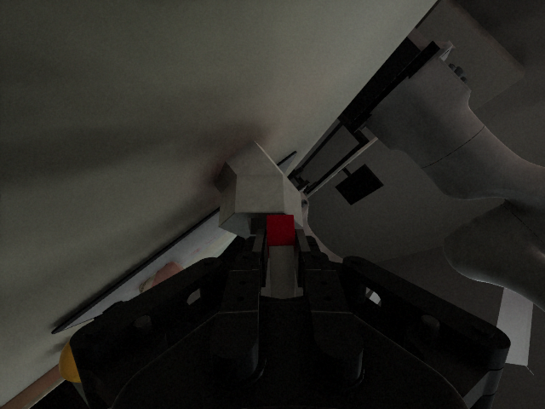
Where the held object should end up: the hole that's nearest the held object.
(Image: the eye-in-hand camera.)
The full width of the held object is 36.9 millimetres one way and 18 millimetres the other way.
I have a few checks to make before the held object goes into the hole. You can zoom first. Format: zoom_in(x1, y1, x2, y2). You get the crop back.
zoom_in(200, 150, 350, 300)
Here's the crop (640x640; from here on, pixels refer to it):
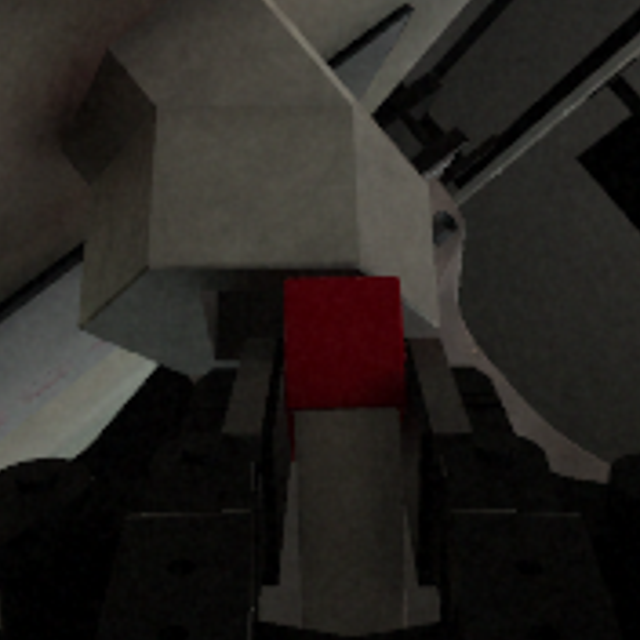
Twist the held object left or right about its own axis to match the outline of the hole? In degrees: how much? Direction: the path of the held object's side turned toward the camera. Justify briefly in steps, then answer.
Across its leading end, its midline runs from [286, 319] to [392, 316]
Matched to the hole, that would run from [286, 318] to [391, 317]
So it's rolled about 1° left
=> 1 deg right
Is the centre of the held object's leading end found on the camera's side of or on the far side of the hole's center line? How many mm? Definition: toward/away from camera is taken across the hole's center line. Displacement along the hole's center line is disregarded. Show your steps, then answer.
Leading end at [339, 318], hole at [259, 328]
Gap along the axis ≈ 2.9 mm
Pushed straight in, it lands at [339, 302]
Its miss has a component of 25.9 px towards the camera
Scale that way ≈ 1.95 px/mm
Offset = 25.9 / 1.95 = 13.3 mm
=> 13.3 mm to the camera's side
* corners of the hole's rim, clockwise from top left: [198, 291], [312, 290], [309, 359], [214, 360]
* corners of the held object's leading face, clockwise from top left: [283, 277], [400, 274], [385, 351], [289, 354]
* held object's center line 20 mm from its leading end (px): [343, 433]
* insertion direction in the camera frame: [-0.02, -0.90, 0.43]
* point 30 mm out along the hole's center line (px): [257, 494]
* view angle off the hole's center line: 70 deg
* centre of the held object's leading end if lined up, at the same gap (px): [259, 344]
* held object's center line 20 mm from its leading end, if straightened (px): [343, 434]
